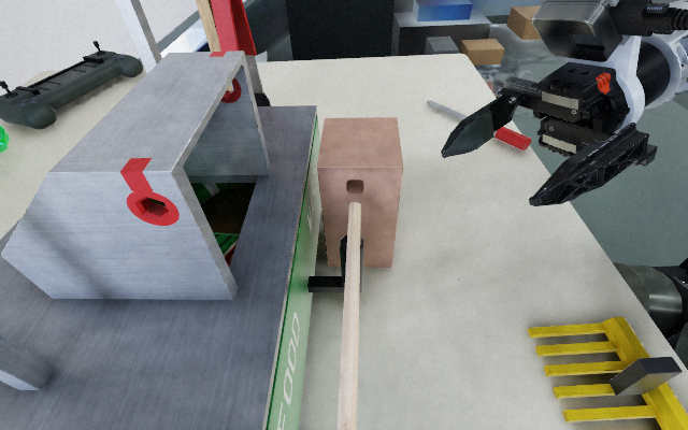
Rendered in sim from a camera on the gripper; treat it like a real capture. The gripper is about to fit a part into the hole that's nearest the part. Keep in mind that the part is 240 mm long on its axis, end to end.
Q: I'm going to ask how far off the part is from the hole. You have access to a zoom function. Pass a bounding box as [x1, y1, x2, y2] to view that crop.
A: [300, 150, 410, 260]
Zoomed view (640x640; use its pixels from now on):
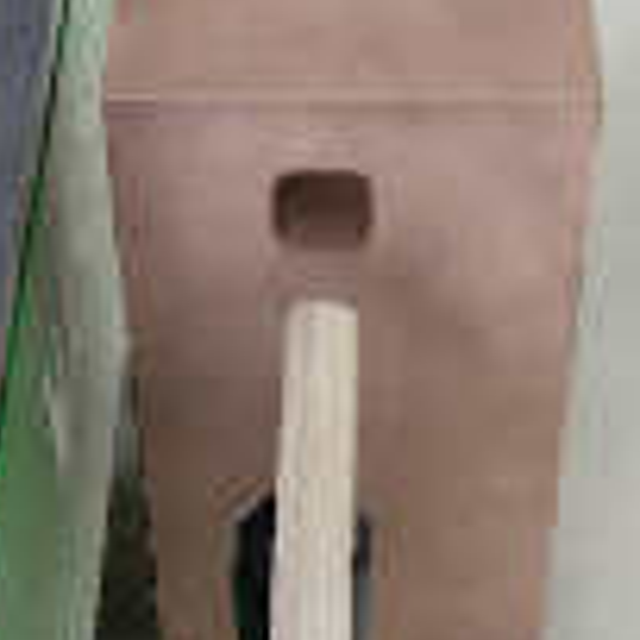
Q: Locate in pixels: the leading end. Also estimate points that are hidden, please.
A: (321,327)
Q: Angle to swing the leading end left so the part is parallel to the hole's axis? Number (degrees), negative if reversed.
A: 0
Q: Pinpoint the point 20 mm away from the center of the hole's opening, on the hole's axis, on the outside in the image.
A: (319,326)
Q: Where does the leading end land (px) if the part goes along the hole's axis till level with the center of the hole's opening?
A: (324,221)
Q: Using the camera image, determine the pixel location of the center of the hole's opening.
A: (322,210)
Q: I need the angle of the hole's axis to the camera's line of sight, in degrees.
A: 41°
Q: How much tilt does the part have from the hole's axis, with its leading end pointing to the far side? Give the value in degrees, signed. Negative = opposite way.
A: 6
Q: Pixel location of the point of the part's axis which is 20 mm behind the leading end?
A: (317,444)
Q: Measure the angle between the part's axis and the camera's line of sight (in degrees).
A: 39°
